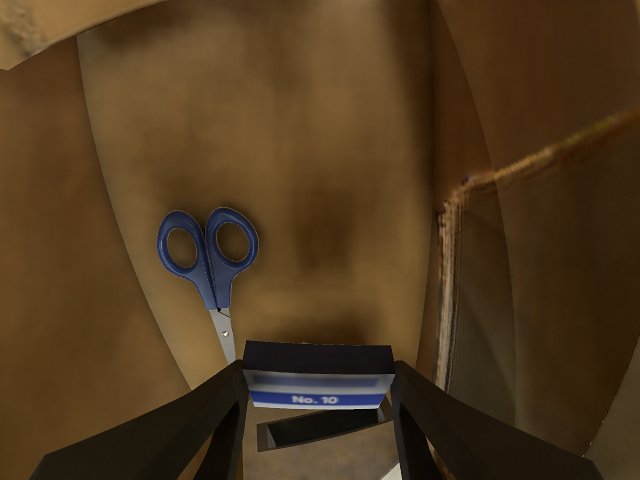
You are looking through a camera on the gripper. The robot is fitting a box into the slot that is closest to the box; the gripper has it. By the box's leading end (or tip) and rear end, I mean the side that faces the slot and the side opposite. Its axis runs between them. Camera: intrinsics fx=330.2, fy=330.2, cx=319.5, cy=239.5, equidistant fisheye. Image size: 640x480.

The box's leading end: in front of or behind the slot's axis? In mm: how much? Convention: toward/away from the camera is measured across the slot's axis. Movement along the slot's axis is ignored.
0.0 mm
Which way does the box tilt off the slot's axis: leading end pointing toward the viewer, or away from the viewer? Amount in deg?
away, 17°
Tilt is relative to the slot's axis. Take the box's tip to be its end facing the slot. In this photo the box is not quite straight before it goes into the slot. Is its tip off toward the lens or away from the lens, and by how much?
Away from the lens, 17°
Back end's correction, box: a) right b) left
b
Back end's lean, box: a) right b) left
a
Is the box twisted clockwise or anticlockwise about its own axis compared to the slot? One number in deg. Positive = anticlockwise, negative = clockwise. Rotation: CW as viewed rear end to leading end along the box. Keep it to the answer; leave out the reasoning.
-11
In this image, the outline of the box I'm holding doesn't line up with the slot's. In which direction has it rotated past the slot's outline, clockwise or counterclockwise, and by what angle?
Clockwise, 11°.
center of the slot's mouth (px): (324, 424)
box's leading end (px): (316, 395)
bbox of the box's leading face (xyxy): [254, 379, 378, 409]
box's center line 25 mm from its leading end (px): (319, 361)
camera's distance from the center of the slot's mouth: 15.1 cm
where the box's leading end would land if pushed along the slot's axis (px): (324, 424)
